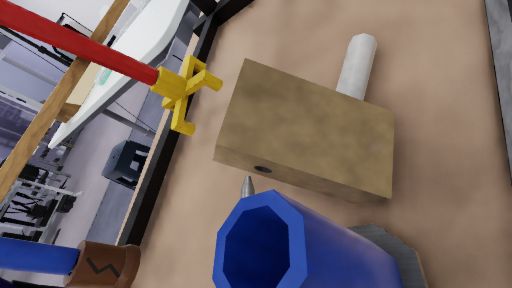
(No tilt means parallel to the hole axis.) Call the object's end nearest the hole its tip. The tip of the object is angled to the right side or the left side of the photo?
It is angled to the left side.
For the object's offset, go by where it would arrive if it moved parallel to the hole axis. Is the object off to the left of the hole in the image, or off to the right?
It's off to the left.
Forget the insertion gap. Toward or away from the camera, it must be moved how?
Toward the camera
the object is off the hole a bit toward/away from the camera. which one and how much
away, 8.1 mm
